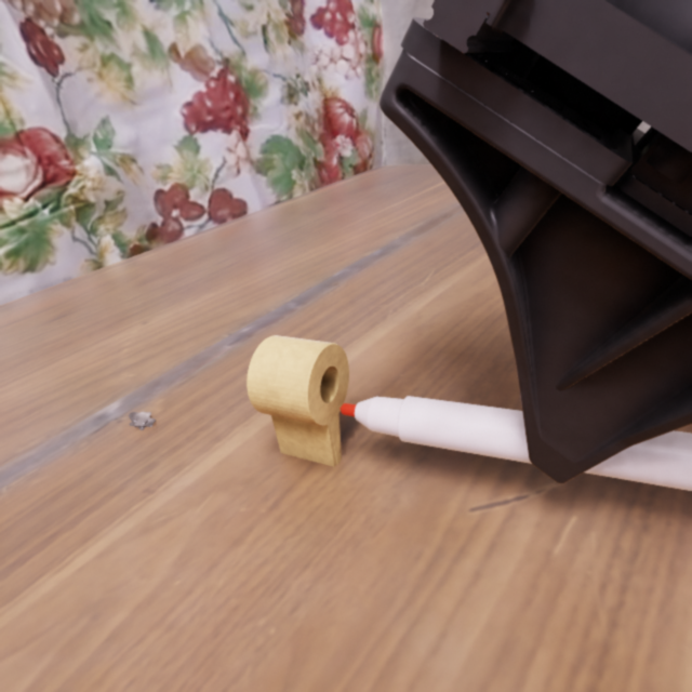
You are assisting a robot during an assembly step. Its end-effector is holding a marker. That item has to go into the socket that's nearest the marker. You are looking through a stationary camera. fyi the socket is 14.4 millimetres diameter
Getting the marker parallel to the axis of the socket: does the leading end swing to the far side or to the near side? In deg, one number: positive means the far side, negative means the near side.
1
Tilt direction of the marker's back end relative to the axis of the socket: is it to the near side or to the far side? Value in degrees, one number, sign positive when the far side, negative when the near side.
1
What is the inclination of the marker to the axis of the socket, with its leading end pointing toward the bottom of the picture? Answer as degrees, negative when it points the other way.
2
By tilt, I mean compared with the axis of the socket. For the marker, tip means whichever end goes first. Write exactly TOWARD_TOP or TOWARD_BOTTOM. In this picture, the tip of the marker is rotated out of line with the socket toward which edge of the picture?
TOWARD_BOTTOM
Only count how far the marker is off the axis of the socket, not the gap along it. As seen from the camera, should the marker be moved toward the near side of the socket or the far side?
near
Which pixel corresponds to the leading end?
[339, 408]
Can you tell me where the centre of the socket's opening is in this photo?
[329, 384]
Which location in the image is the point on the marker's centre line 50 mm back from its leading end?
[468, 428]
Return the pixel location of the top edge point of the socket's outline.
[333, 366]
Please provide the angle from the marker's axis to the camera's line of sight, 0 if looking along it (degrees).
64°
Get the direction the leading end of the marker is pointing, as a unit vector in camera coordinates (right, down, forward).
[-0.89, -0.08, 0.44]
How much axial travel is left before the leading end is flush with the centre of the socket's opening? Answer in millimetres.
3.3 mm
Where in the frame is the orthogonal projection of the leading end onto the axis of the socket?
[337, 386]
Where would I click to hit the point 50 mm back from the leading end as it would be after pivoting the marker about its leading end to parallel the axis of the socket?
[467, 433]
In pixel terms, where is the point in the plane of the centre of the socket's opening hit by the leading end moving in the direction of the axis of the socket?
[332, 406]
